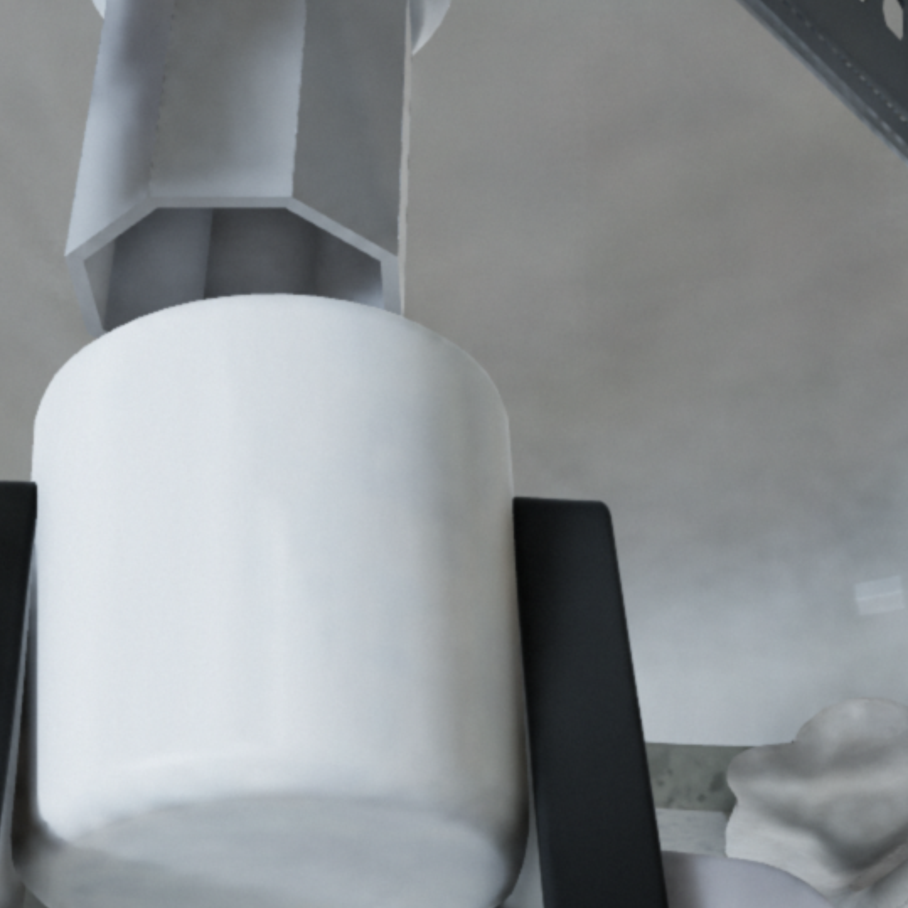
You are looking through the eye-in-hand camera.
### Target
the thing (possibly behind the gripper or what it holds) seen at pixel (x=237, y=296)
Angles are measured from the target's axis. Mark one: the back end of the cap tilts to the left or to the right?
right
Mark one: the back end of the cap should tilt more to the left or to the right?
left
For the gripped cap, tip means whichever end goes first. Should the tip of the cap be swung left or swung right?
It should be swung right.
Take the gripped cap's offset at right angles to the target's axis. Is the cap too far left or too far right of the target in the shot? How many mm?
Right, 3.6 mm
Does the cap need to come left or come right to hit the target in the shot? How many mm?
Left, 3.6 mm
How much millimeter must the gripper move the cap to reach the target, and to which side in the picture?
3.6 mm to the left
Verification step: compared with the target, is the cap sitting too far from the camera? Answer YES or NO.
NO
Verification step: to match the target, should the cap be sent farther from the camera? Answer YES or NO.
YES
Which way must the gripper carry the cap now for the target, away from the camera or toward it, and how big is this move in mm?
Away from the camera, 9.0 mm.
